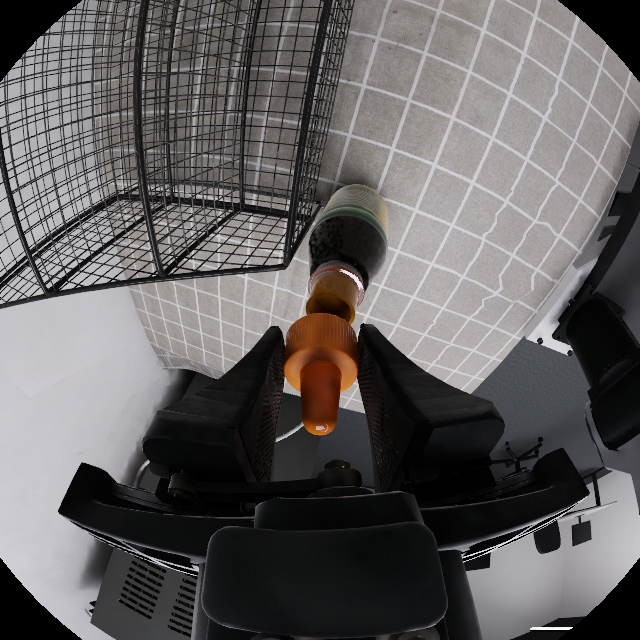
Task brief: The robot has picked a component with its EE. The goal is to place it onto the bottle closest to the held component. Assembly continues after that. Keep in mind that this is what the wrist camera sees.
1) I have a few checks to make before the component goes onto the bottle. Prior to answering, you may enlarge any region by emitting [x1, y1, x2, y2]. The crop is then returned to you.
[210, 240, 430, 460]
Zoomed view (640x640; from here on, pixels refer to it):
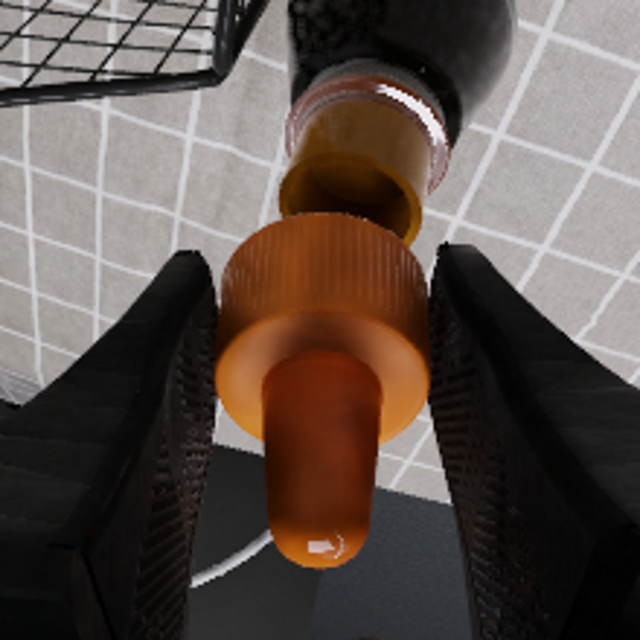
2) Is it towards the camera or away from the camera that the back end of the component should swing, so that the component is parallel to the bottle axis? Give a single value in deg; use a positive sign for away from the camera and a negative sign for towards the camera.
+9
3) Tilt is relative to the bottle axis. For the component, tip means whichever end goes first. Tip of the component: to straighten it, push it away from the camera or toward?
Toward
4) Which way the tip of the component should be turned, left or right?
It should be turned to the right.
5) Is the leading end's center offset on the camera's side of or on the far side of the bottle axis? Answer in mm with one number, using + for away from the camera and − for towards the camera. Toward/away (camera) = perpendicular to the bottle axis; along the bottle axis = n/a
0
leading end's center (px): (323, 297)
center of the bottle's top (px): (348, 211)
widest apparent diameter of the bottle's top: 147 px
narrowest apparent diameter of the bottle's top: 109 px
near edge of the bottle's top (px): (364, 154)
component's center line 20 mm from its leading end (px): (321, 392)
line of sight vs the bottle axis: 42°
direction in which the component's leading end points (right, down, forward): [0.02, -0.58, 0.82]
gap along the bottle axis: 20 mm
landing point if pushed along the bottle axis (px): (347, 212)
